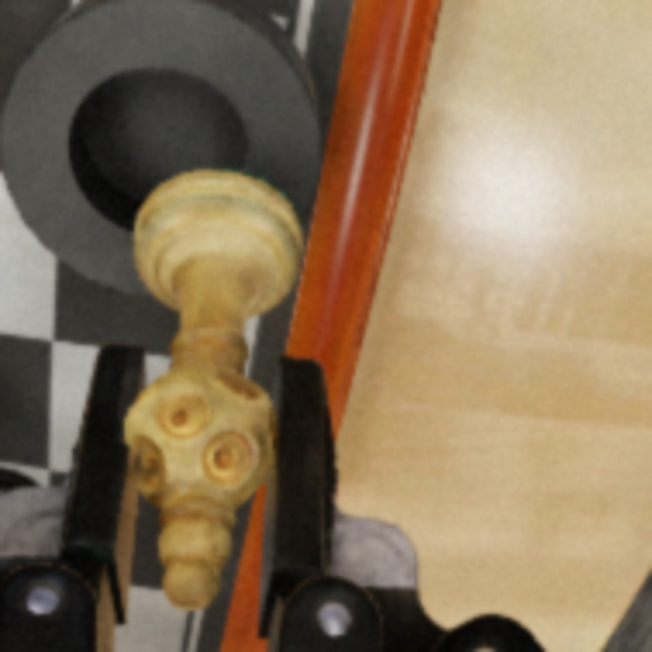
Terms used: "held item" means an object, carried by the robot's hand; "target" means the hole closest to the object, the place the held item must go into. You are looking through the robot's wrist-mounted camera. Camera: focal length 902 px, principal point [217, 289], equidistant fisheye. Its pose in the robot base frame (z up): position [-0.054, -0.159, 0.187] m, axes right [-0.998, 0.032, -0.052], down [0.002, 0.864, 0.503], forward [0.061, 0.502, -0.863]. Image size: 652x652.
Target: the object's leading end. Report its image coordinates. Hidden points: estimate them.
[218, 232]
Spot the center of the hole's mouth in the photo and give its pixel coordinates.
[157, 156]
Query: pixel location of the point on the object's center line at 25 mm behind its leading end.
[209, 343]
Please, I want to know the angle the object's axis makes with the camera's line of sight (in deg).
42.3
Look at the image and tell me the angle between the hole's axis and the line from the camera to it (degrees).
22.8
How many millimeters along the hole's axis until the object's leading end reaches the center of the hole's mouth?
9.7 mm
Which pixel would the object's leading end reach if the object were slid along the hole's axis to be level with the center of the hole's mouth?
[221, 208]
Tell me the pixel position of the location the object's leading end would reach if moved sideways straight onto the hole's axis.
[150, 177]
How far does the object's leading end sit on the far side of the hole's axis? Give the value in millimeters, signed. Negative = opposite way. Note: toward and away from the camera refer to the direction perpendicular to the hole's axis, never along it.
7.6
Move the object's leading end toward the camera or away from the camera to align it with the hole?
Toward
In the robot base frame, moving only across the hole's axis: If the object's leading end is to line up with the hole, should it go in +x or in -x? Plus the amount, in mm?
11.0 mm +x
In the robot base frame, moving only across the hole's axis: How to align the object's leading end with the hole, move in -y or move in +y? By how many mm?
10.4 mm -y
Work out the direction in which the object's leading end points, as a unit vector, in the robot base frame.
[-0.01, -0.27, -0.96]
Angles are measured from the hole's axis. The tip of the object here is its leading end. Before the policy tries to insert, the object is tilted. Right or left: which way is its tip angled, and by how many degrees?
Left, 2.7 degrees
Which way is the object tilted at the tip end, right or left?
Left
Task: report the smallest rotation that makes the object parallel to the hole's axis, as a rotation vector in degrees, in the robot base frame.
[16, -1, 0]
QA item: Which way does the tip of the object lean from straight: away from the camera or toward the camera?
The tip leans 15.3° toward the camera.
